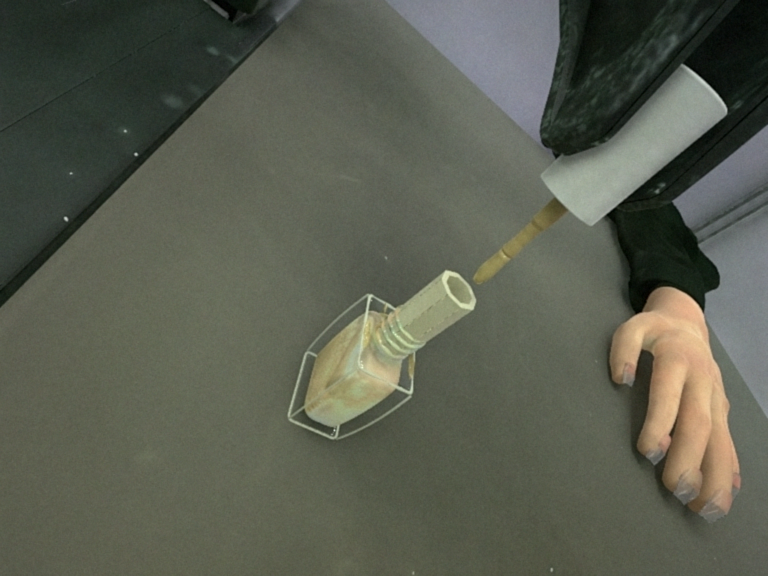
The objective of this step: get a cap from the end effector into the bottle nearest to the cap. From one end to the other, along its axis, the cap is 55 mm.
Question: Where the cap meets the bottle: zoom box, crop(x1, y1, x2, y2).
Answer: crop(400, 170, 590, 360)
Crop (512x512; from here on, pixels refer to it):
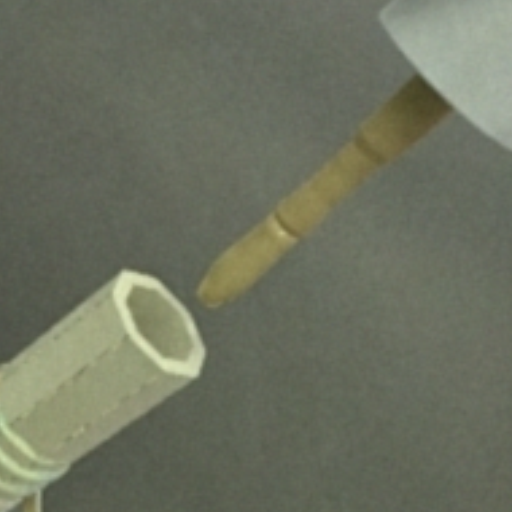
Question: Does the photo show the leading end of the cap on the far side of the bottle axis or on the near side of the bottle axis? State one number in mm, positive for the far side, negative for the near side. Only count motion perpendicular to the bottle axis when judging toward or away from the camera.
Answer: 5.9
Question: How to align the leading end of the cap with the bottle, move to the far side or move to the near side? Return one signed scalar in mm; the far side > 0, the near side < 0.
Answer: -5.9
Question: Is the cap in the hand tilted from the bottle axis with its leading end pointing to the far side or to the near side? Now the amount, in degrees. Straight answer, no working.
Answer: Near side, 4°
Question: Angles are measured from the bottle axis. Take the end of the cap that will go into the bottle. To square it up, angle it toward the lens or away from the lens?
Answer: Away from the lens
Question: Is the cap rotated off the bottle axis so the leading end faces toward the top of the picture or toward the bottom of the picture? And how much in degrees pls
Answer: Down, 5°
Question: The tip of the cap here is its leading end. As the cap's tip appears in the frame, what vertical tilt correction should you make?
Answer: Tip tilted up
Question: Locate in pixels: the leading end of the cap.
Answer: (205, 298)
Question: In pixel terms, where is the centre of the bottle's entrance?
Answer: (160, 323)
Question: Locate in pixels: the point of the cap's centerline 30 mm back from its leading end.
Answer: (478, 53)
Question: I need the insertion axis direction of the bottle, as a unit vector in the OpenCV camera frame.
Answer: [-0.61, 0.53, 0.59]
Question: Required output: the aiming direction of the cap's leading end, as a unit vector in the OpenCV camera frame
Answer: [-0.58, 0.62, 0.53]
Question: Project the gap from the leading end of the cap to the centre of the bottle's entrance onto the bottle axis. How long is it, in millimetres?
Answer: 2.0 mm
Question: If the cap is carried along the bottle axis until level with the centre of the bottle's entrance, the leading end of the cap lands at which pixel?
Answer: (188, 310)
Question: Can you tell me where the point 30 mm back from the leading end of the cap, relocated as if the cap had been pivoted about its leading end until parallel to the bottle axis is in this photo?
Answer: (498, 80)
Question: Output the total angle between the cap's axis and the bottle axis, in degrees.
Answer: 6°
